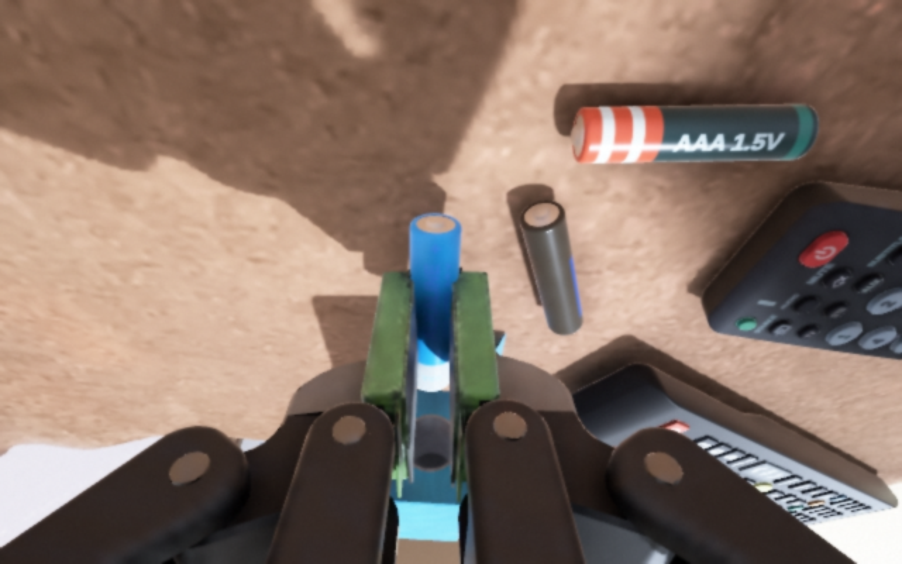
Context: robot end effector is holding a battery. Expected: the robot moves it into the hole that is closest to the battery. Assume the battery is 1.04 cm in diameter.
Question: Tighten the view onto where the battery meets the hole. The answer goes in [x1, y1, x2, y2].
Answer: [250, 160, 590, 500]
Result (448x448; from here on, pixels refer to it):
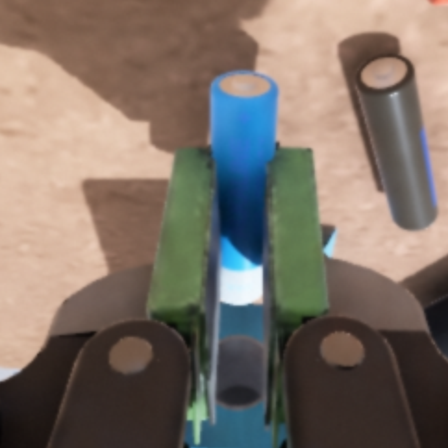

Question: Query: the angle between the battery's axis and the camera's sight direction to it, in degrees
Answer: 44°

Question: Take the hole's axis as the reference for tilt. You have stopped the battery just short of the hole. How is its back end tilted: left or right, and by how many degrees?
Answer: Right, 2°

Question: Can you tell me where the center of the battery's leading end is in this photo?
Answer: (238, 285)

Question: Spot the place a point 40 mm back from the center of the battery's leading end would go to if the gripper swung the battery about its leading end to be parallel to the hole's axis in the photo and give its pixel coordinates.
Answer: (237, 143)

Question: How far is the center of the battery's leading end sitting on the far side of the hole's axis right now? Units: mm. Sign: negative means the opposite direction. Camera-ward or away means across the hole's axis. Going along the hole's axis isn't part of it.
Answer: 9.1

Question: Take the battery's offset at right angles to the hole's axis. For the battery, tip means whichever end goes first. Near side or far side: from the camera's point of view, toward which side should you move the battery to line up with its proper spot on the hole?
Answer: Near side

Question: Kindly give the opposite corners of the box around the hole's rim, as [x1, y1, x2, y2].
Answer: [203, 338, 272, 406]

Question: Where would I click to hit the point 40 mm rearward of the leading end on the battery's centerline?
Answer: (244, 103)

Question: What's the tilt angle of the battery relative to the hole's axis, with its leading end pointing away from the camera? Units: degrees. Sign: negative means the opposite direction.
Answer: -14

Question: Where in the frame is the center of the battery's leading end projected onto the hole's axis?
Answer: (237, 330)

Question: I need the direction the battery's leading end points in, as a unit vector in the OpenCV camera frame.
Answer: [-0.05, 0.82, 0.57]

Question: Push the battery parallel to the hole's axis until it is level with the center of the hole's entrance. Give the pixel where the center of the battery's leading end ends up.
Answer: (239, 329)

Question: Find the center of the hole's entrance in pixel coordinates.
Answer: (237, 370)

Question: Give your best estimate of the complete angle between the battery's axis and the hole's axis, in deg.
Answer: 14°
